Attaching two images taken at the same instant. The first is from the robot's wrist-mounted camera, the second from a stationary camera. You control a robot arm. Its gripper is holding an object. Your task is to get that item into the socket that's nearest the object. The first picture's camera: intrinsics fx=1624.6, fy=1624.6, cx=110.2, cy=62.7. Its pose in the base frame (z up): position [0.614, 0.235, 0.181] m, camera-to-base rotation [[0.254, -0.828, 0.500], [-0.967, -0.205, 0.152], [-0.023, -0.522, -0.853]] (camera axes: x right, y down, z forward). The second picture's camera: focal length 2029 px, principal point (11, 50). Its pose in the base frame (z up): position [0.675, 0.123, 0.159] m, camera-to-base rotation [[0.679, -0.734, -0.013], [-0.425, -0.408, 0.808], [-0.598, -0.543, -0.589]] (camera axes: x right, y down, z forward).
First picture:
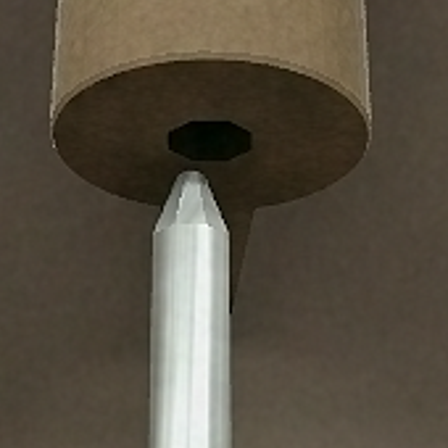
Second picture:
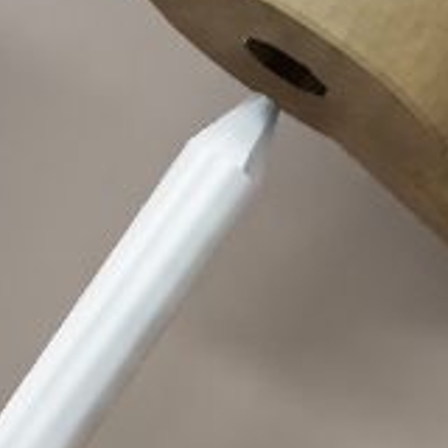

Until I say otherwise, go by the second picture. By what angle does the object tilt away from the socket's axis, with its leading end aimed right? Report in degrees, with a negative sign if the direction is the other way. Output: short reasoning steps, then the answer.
Leading end at (269, 99)
30 mm back along its center line: (66, 396)
If it were straight, that would be at (67, 397)
The difference has a component of 0.9 px left
At about 12.38 px/mm, that's 0.9 / 12.38 = 0.1 mm
Its back end leans asin(0.1 / 30) = 0° that way
=> 0

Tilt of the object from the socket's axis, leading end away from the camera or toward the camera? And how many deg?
Away, 1°

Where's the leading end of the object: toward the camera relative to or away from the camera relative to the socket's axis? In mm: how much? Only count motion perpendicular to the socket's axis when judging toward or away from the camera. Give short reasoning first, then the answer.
The second picture: leading end at (269, 99), socket at (285, 66)
The first picture: leading end at (191, 174), socket at (209, 141)
Let g be the gap along the axis, d the offset away from the second picture's camera, and s the offset to the right in the second picture
s ≈ 0.5 mm
In the second picture it looks 3.0 mm out along the axis: 0.97 g + 0.23 d = 3.0
In the first picture it looks -1.8 mm across the axis (right is positive): -0.74 d + 0.67 s = -1.8
Solving: g = 2.4 mm, d = 2.9 mm
=> Away, 2.9 mm
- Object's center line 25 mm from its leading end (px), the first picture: (189, 428)
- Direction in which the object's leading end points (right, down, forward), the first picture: [0.03, -0.85, 0.53]
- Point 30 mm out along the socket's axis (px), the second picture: (80, 368)
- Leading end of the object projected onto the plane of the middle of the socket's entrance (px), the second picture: (285, 76)
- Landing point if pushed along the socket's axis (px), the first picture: (191, 152)

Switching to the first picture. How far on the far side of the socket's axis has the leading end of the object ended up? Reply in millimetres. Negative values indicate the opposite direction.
+2.2

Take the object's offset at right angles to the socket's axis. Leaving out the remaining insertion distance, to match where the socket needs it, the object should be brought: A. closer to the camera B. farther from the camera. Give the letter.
A
